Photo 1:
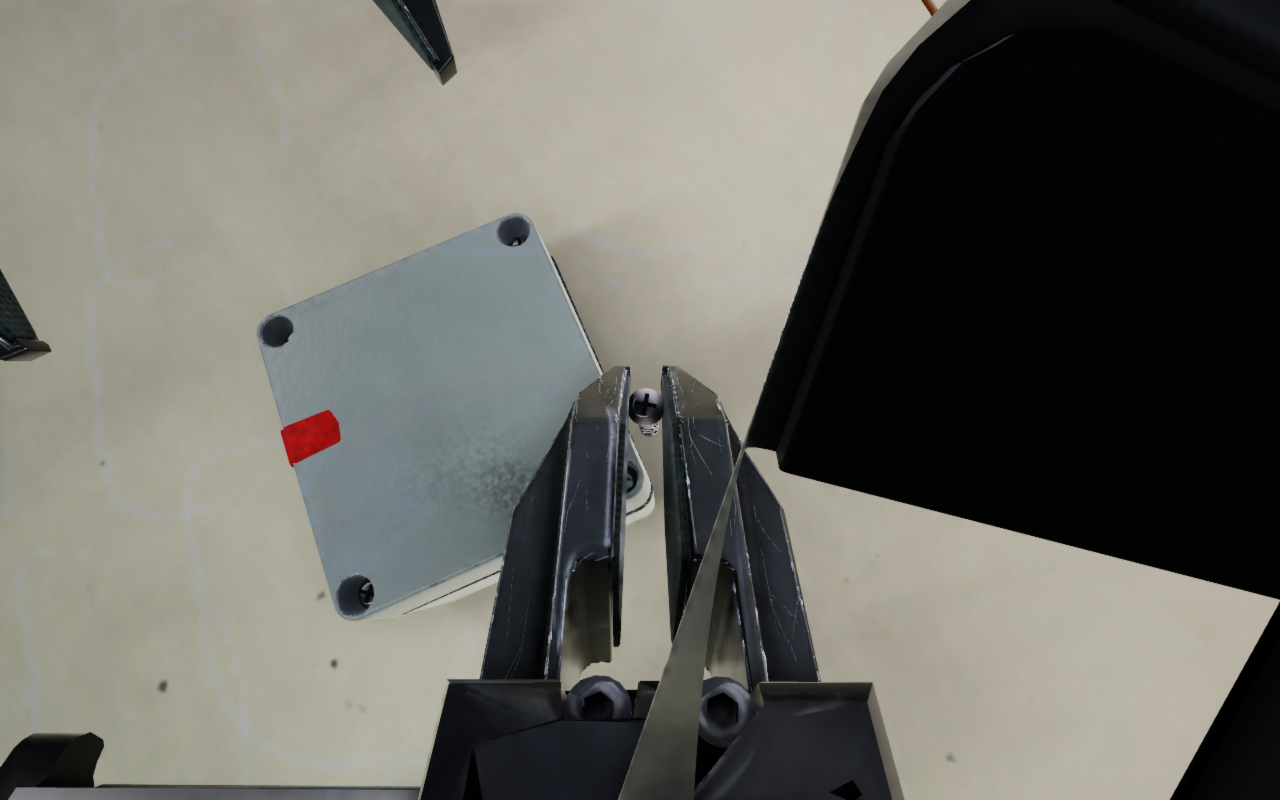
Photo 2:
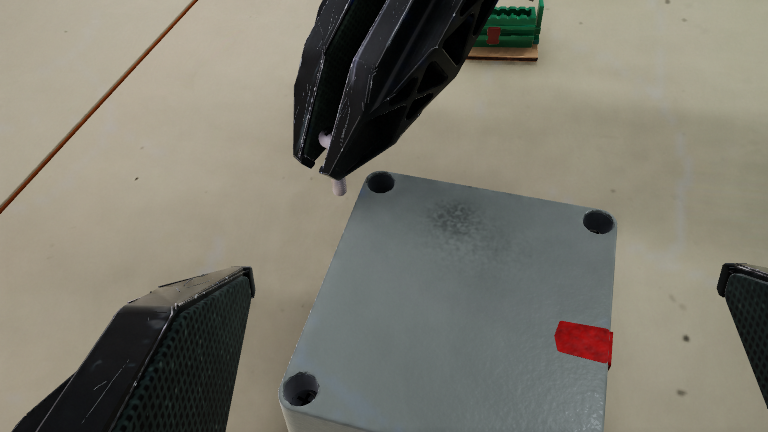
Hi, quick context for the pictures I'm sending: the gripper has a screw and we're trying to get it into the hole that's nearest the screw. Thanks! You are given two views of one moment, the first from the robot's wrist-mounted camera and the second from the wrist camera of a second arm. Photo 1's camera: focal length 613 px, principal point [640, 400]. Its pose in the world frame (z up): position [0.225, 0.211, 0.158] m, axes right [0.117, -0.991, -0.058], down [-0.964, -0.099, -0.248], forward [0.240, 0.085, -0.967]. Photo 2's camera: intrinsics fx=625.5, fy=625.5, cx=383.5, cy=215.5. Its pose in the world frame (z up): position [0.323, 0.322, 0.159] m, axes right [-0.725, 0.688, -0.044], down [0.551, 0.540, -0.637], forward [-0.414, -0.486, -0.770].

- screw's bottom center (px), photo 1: [649, 428]
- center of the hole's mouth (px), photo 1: [619, 476]
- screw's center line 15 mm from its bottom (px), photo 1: [647, 414]
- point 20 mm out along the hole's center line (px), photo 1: [610, 463]
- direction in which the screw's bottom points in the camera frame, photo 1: [0.05, 0.24, 0.97]
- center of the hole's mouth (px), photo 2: [380, 182]
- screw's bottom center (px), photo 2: [340, 192]
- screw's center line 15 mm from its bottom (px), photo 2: [334, 155]
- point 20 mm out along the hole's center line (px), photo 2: [377, 133]
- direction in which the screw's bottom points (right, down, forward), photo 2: [0.04, 0.65, 0.76]
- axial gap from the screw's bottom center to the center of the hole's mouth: 0.5 mm
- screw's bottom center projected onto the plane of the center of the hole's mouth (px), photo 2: [340, 193]
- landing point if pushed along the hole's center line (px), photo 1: [649, 429]

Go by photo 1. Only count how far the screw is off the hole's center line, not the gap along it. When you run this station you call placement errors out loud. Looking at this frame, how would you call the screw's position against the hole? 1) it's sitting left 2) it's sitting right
2

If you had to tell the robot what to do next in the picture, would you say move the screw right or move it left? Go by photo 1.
I'd say move it left.

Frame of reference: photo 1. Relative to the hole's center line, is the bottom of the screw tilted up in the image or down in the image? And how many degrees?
1° up

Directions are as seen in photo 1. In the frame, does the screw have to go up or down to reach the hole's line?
It has to go down in the frame.

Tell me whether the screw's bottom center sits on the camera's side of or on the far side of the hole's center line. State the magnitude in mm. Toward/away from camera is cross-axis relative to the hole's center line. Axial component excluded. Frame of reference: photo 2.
2.6 mm to the camera's side
